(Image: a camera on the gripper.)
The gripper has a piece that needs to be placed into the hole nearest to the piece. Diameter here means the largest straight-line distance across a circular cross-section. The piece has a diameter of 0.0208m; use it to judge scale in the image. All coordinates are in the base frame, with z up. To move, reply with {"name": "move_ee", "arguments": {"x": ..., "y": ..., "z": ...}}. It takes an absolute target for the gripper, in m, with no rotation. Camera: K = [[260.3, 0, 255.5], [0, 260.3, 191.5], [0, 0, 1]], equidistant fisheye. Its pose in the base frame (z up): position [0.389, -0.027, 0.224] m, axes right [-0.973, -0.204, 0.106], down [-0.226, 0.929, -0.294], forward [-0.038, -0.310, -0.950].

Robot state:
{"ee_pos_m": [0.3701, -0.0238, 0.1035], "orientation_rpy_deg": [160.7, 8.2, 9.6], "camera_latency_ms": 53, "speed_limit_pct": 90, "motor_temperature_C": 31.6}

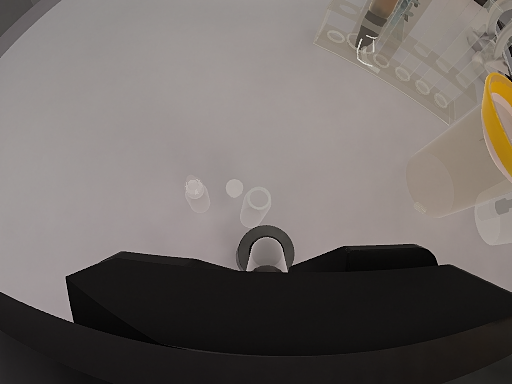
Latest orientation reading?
[160.7, 8.2, 9.6]
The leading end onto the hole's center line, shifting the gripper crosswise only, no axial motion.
{"name": "move_ee", "arguments": {"x": 0.3696, "y": -0.0235, "z": 0.1035}}
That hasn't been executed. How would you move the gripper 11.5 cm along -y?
{"name": "move_ee", "arguments": {"x": 0.3701, "y": -0.1388, "z": 0.1035}}
